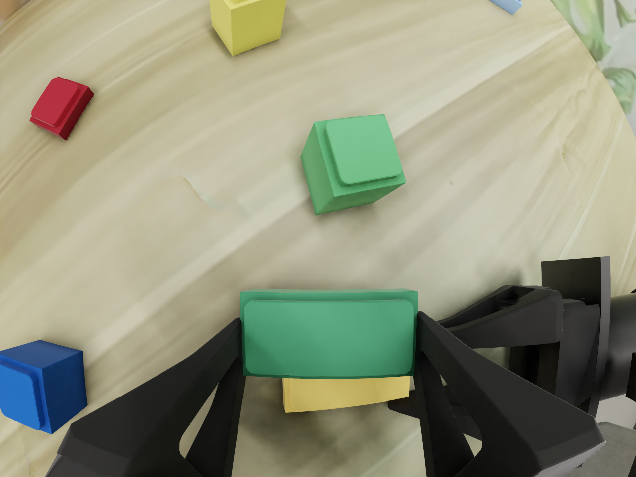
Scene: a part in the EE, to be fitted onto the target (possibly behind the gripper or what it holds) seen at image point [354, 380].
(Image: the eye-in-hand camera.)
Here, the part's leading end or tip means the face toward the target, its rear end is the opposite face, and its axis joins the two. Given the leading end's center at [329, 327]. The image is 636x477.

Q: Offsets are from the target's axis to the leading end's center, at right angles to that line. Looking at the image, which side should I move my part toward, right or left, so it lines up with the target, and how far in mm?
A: Right, 14.0 mm

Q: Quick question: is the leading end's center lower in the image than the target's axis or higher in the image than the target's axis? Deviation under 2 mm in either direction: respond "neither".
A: higher

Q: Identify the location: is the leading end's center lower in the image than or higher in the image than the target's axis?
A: higher

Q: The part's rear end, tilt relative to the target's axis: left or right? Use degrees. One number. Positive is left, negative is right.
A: 13

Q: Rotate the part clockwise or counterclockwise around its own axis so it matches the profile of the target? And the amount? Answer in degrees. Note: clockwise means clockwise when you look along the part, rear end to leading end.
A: counterclockwise, 1 degree
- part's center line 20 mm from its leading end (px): [329, 337]
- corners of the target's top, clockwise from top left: [289, 357], [411, 346], [409, 397], [291, 412]
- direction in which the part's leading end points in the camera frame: [0.04, 0.10, 0.99]
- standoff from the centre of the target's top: 8.4 mm
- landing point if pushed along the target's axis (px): [324, 324]
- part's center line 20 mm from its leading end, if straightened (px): [342, 336]
